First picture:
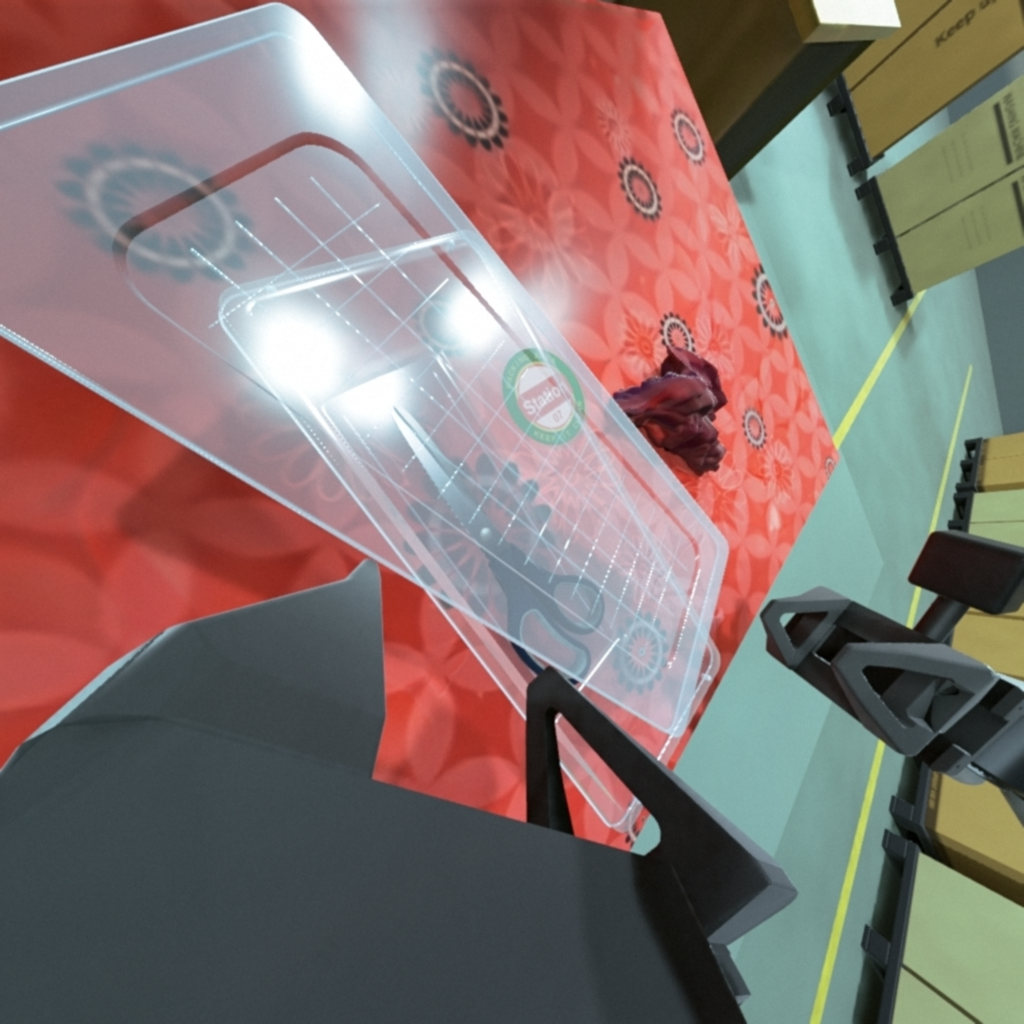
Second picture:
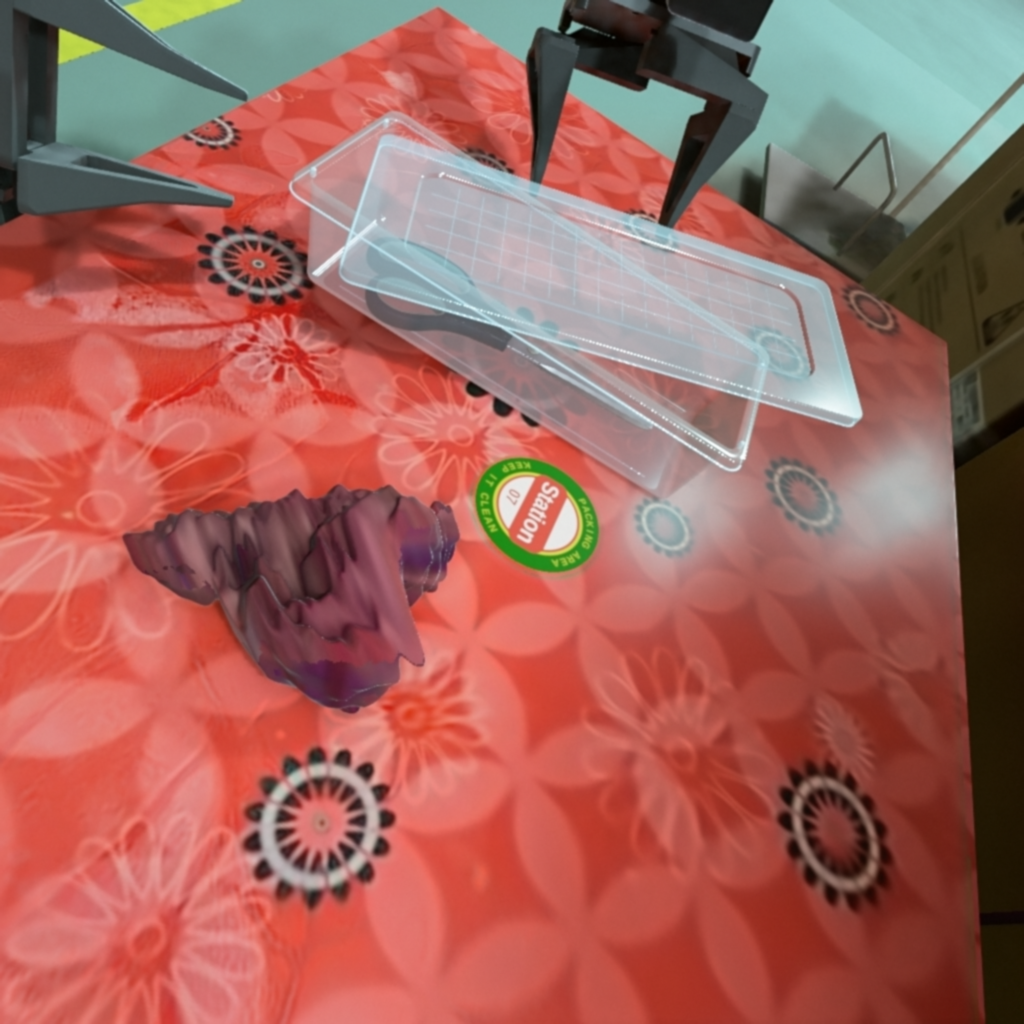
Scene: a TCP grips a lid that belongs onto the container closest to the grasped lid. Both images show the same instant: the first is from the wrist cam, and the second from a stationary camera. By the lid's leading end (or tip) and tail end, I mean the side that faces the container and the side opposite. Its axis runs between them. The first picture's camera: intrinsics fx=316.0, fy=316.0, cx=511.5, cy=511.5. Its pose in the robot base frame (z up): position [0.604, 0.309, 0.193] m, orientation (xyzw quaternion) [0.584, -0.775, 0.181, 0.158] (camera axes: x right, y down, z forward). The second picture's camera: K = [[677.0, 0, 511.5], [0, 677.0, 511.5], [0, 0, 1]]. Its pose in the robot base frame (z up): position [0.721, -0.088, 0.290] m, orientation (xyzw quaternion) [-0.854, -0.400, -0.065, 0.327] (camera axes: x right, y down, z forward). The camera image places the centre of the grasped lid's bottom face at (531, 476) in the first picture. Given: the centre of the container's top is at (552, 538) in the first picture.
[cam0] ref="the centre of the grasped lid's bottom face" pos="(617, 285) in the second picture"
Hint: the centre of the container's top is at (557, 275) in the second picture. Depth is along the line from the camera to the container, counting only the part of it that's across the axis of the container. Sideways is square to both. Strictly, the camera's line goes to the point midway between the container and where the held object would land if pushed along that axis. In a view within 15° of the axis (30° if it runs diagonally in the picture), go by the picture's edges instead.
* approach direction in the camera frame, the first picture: [-0.46, 0.10, 0.89]
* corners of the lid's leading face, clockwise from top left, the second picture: (380, 141), (821, 289), (857, 430), (335, 280)
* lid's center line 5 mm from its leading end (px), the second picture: (621, 278)
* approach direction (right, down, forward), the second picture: [-0.37, 0.51, 0.78]
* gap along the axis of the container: 15 mm
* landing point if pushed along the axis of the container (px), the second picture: (605, 305)
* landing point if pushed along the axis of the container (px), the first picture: (514, 482)
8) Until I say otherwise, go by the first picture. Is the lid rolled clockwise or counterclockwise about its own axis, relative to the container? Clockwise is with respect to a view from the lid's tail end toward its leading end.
counterclockwise
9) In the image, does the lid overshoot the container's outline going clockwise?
No.
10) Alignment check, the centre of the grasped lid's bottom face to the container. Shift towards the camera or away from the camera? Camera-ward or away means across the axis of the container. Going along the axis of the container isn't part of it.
away
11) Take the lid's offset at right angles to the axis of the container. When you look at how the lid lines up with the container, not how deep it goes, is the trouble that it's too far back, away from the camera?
No
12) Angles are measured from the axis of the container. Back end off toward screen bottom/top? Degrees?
Toward screen bottom, 2°
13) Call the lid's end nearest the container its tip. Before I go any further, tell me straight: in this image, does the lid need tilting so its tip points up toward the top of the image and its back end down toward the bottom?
No
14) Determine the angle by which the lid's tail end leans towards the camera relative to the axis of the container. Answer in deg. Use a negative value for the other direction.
-5
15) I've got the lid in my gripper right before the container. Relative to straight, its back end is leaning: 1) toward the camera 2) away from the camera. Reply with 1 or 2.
2
